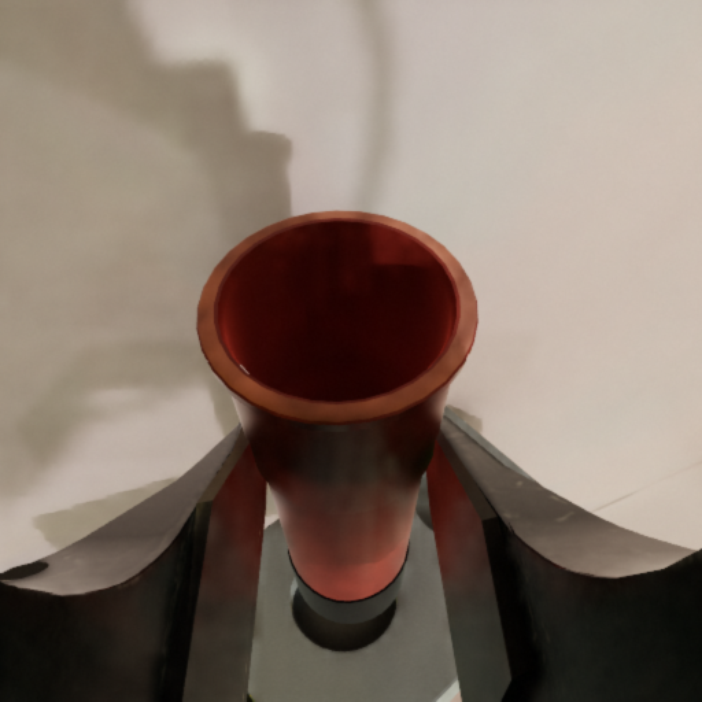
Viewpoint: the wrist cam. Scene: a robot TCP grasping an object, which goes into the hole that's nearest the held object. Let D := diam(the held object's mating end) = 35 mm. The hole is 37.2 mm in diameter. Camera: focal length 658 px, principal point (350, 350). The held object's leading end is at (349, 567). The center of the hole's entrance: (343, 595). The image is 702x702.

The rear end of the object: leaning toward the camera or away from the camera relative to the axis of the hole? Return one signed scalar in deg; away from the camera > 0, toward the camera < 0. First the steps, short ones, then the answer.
If it were straight, the object would be seen about 23° from end-on
It's seen about 19° from end-on
Its rear end leans 23 - 19 = 4° toward the camera, so its leading end points away from the camera
Final answer: -4

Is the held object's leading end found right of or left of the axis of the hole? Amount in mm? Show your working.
Leading end at (349, 567), hole at (343, 595)
Gap along the axis ≈ 22.9 mm
Pushed straight in, it lands at (350, 594)
Its miss has a component of 7.3 px right
Scale that way ≈ 2.88 px/mm
Offset = 7.3 / 2.88 = 2.5 mm
Final answer: right, 2.5 mm

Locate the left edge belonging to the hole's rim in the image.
(289, 598)

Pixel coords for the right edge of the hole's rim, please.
(397, 591)

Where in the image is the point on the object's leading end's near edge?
(352, 624)

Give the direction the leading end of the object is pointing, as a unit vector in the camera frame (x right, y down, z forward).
[0.01, 0.61, 0.80]
